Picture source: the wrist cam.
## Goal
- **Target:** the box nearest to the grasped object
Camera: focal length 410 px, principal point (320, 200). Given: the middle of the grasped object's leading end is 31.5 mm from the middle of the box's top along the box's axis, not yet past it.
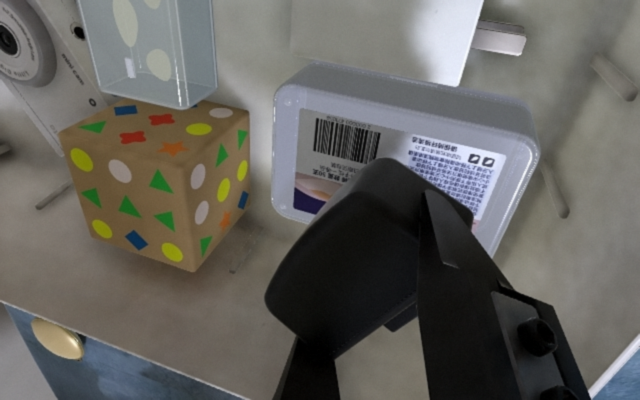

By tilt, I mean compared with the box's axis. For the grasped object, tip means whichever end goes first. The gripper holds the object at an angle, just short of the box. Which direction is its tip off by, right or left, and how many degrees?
Right, 5 degrees
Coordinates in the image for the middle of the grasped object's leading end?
(365, 237)
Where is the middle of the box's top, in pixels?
(383, 184)
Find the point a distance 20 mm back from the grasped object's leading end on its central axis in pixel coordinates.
(342, 280)
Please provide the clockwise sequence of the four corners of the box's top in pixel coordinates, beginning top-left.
(271, 80), (549, 141), (484, 278), (269, 214)
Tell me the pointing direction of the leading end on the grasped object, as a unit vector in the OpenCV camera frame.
[0.39, -0.50, 0.77]
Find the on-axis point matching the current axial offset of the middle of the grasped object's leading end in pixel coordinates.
(363, 237)
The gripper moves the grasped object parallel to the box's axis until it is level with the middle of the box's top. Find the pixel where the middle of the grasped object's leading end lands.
(385, 184)
